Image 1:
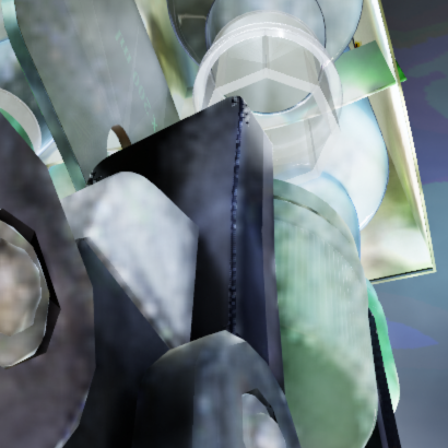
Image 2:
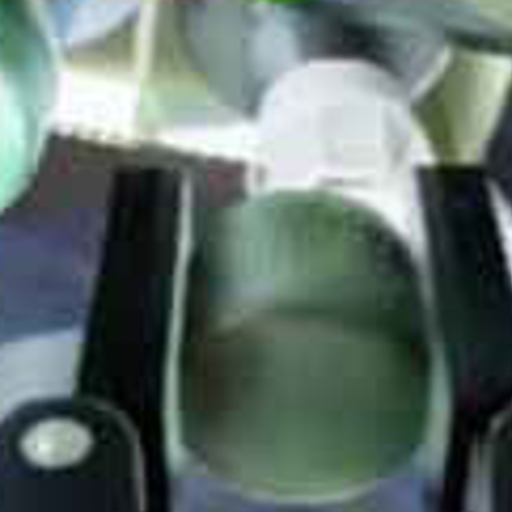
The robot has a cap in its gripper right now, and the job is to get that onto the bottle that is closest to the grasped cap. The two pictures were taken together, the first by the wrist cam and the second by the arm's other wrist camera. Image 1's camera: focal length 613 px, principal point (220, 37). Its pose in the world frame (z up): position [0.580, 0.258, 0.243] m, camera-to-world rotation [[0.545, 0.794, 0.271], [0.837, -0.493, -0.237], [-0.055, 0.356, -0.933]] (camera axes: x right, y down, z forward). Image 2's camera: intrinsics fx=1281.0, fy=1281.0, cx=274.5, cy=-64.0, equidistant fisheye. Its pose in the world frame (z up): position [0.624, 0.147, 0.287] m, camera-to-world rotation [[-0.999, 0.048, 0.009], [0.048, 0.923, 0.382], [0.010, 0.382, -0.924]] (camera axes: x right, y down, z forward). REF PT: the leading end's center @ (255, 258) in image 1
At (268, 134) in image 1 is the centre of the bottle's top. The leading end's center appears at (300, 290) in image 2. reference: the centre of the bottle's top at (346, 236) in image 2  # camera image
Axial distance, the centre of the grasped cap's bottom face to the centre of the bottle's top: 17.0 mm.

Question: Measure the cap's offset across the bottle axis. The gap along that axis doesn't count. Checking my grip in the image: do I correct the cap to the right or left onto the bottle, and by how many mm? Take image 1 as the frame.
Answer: Right, 2.0 mm
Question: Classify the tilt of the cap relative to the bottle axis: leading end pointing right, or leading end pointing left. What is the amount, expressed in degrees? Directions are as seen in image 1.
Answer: right, 3°
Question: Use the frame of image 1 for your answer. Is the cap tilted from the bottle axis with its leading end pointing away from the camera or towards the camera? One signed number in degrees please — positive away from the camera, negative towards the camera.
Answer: -2
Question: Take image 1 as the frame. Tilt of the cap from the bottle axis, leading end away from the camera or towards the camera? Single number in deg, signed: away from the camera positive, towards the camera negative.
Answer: -2
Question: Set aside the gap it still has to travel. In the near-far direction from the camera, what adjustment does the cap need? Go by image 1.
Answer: Move it nearer the camera.
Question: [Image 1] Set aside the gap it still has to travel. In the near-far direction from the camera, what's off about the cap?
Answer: It's too far from the camera.
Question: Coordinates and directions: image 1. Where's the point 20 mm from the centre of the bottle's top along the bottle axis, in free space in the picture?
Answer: (271, 222)
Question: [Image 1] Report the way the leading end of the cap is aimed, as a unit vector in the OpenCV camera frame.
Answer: [0.11, -0.39, 0.91]
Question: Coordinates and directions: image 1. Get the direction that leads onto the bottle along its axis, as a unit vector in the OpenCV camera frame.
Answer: [0.05, -0.36, 0.93]
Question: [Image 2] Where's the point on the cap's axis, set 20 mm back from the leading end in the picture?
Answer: (304, 412)
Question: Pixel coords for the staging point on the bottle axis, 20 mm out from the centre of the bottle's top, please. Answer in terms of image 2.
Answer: (357, 347)
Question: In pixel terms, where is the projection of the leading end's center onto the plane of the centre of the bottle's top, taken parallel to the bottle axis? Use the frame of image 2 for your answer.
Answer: (296, 199)
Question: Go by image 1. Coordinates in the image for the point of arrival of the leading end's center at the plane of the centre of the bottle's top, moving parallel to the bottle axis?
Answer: (255, 179)
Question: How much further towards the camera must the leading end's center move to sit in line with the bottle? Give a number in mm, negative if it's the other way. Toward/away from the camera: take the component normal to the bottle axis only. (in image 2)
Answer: -5.9
